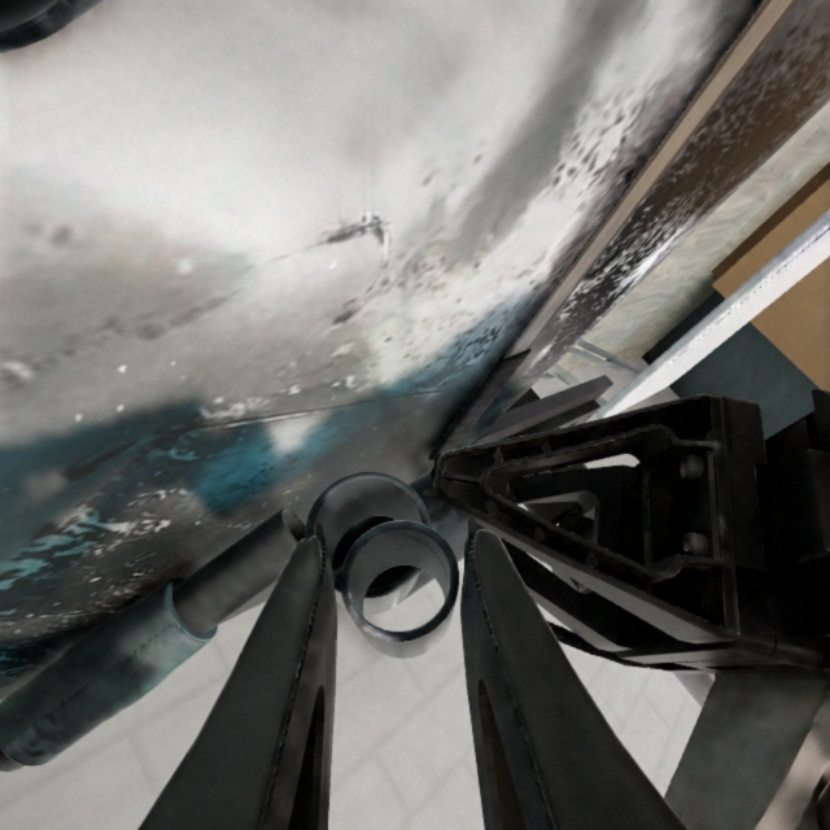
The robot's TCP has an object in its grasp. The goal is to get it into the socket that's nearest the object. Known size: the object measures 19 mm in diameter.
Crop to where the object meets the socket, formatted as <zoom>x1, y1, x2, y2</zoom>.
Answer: <zoom>220, 390, 640, 810</zoom>
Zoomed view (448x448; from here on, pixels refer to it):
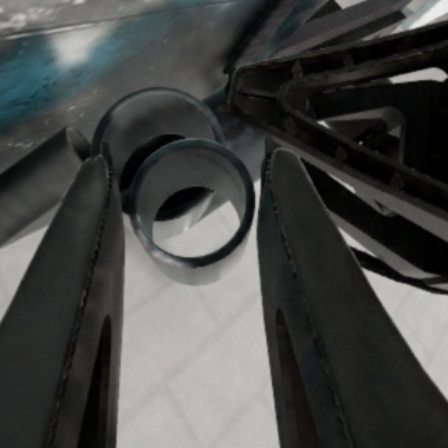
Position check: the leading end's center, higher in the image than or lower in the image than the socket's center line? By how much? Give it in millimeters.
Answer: lower, 16.1 mm
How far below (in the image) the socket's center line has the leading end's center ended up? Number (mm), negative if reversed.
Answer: 16.1
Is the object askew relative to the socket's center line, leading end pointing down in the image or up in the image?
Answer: down
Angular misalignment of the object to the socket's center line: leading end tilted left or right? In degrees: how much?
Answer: right, 5°
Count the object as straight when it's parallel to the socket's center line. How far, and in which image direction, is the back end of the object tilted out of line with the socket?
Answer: 5° to the left
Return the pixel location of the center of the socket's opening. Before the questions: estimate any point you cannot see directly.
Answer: [158, 150]
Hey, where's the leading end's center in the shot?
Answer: [196, 230]
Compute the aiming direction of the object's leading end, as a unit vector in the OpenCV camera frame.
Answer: [0.01, 0.51, 0.86]
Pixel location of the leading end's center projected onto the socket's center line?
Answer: [158, 143]
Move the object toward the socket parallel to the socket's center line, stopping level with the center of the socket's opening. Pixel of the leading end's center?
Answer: [195, 233]
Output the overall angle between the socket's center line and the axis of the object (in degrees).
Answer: 7°
